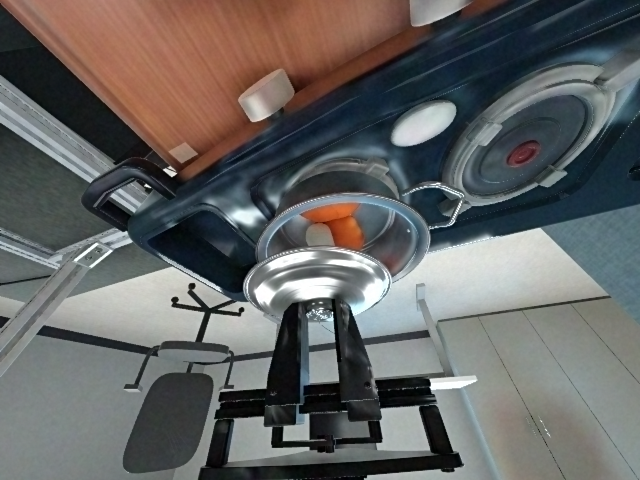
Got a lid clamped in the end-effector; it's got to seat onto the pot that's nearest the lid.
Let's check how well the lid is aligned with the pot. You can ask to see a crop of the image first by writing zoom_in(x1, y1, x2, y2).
zoom_in(150, 90, 470, 410)
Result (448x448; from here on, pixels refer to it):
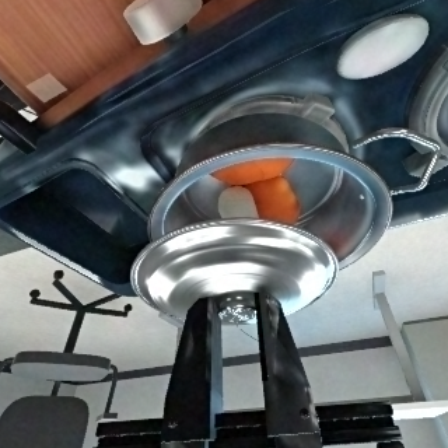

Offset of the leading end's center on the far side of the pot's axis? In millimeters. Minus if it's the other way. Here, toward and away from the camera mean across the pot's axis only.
23.0

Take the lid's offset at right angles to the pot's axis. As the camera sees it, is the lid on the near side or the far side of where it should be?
the far side

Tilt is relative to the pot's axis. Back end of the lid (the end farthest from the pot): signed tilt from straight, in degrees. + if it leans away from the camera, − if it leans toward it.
-3°

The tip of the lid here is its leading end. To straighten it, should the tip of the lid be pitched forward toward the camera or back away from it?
The tip should be pitched forward toward the camera.

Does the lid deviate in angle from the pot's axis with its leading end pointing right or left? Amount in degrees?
Left, 1 degree

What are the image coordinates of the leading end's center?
(235, 280)

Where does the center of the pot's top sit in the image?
(267, 240)

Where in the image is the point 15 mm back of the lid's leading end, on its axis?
(237, 311)

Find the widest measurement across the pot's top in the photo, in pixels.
248 px

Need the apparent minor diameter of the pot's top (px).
142 px

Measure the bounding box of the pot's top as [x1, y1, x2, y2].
[147, 143, 393, 290]

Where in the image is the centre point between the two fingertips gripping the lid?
(236, 302)

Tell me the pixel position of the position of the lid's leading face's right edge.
(334, 272)

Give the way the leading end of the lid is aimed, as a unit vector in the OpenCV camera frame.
[-0.05, -0.73, 0.68]

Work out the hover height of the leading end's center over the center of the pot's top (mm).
6.2 mm

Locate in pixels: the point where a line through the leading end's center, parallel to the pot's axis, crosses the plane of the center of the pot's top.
(235, 268)
